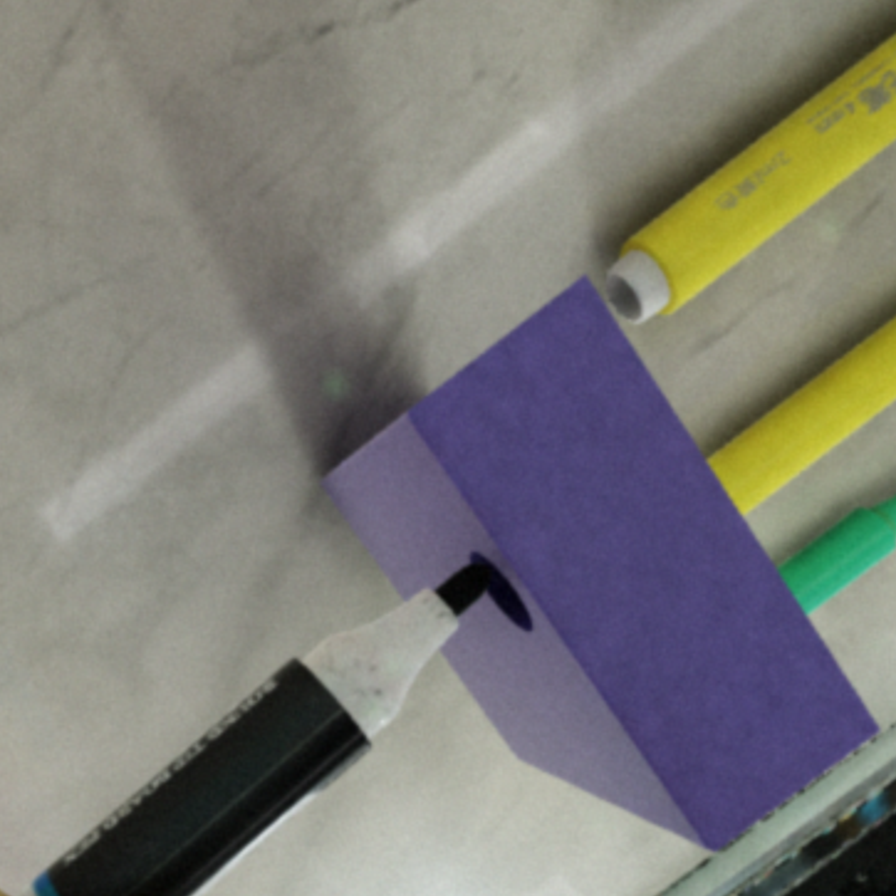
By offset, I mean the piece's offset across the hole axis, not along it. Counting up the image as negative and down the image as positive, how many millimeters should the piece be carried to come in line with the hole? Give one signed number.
+4 mm
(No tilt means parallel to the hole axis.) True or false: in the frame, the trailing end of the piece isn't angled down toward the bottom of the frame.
False
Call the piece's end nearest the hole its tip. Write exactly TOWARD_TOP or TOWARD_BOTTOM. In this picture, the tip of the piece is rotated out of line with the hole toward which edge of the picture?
TOWARD_TOP
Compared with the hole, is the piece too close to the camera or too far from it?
Too close
